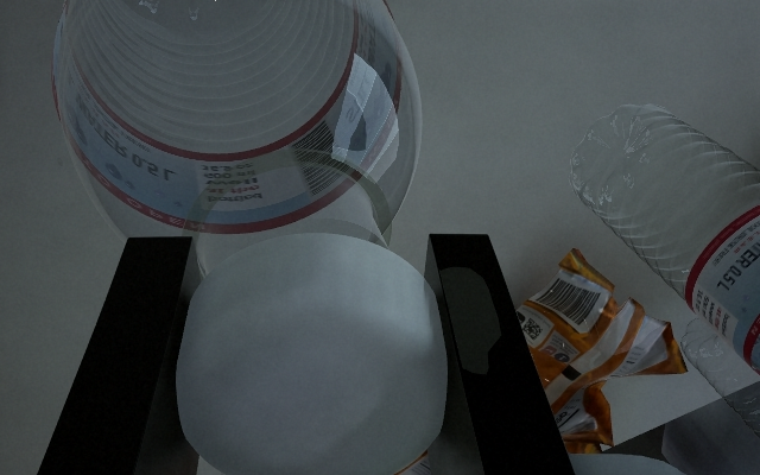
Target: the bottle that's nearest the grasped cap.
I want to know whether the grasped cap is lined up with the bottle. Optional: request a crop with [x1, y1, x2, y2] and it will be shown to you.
[180, 95, 560, 475]
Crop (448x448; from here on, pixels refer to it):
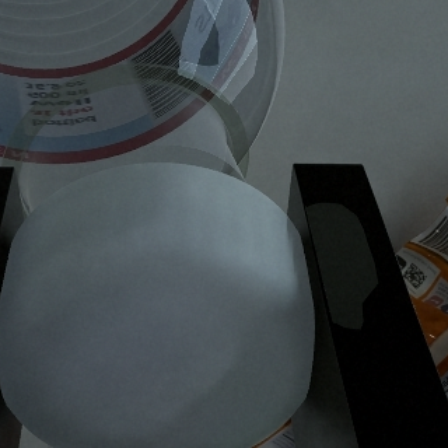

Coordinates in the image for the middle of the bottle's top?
(149, 236)

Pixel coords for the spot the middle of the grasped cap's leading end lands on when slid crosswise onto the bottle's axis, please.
(162, 279)

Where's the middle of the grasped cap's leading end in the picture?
(159, 282)

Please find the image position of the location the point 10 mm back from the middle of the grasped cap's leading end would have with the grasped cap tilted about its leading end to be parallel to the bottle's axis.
(185, 365)

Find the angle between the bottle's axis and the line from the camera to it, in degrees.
43 deg

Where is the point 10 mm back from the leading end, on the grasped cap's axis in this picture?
(158, 364)

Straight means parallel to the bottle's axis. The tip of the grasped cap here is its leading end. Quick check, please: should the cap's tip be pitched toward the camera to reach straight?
Yes

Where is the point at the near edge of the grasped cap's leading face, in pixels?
(124, 161)

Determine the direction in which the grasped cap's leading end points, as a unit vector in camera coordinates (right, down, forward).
[-0.07, -0.57, 0.82]

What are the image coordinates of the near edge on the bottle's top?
(122, 150)

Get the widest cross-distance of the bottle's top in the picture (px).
224 px

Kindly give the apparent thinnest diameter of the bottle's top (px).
161 px

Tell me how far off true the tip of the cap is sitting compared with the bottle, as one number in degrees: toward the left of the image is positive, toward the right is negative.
-12°

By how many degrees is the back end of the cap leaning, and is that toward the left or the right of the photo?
12°, toward the left.

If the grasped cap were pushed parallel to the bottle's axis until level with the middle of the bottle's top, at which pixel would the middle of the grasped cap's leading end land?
(146, 239)

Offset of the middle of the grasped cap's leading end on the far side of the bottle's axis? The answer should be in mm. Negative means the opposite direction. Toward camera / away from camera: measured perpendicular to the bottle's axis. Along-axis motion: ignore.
0.3
